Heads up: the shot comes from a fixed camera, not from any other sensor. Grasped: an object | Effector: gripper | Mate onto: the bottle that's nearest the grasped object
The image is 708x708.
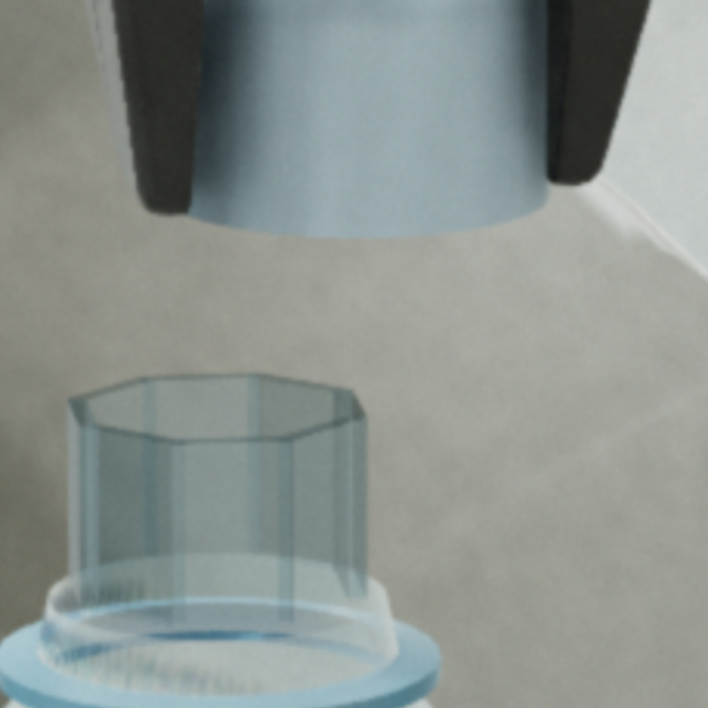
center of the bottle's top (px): [216, 407]
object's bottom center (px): [354, 193]
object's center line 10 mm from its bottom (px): [355, 59]
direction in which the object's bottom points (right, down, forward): [0.01, 0.96, 0.28]
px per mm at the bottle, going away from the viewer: 3.2
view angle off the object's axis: 77°
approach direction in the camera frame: [0.02, 0.96, 0.26]
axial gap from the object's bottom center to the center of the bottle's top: 15.2 mm
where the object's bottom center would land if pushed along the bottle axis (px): [354, 394]
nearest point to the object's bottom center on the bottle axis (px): [215, 205]
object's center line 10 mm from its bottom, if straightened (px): [354, 59]
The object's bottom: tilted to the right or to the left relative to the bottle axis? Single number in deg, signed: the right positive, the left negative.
0
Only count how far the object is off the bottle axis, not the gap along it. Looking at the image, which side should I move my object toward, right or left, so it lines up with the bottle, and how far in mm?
Left, 10.1 mm
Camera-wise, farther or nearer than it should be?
Farther
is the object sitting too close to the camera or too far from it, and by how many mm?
too far from the camera, 4.0 mm
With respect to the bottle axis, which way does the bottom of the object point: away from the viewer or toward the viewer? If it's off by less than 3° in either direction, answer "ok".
ok
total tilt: 1°
